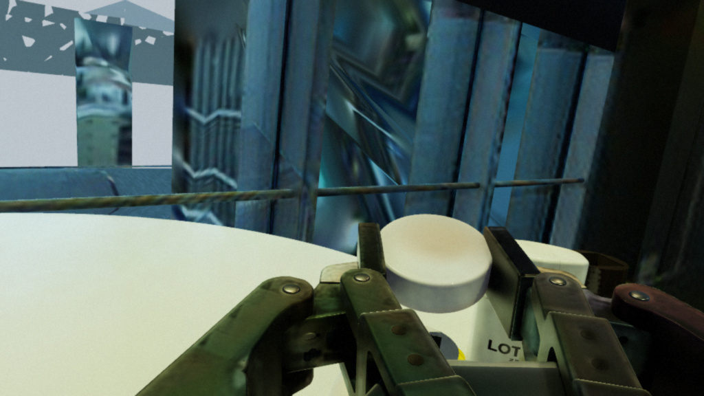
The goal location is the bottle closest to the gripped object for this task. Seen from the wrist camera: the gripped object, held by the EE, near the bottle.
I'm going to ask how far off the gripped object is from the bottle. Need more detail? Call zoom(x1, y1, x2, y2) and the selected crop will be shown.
zoom(350, 206, 540, 396)
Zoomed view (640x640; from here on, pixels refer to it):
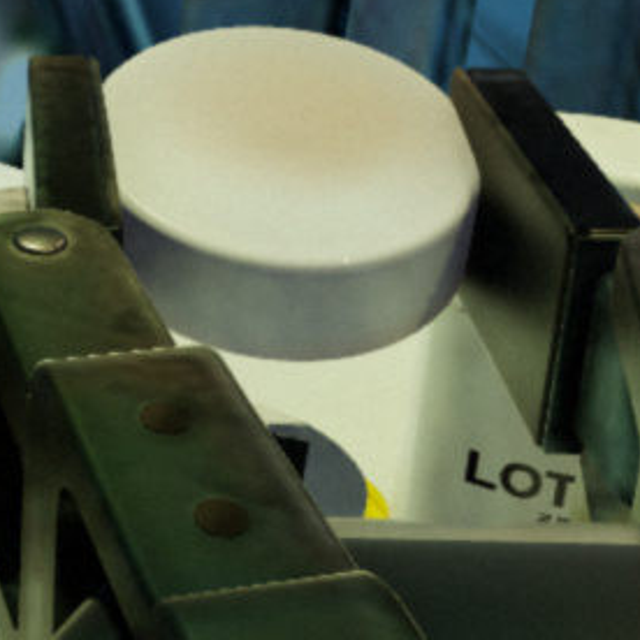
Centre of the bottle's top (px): (205, 462)
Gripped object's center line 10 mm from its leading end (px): (279, 149)
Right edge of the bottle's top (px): (368, 492)
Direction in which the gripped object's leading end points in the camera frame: [-0.01, 0.85, 0.53]
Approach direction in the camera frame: [-0.09, 0.98, 0.20]
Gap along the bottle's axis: 27.7 mm
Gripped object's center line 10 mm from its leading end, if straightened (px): (282, 134)
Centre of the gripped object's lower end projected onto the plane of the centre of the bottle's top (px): (237, 466)

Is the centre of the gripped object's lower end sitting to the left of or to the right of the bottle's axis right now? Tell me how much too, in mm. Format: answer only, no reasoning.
Right, 3.5 mm

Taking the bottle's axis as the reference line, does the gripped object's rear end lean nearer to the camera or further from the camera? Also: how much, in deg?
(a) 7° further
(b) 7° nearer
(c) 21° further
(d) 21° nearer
d

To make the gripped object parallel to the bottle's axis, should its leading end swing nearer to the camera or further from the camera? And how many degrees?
Nearer, 21°

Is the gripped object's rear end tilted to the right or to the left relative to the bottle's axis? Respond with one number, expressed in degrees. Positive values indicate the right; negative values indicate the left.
-1

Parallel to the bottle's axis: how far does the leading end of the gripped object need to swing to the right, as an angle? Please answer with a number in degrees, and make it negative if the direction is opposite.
-1
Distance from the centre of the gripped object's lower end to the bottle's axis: 3.5 mm
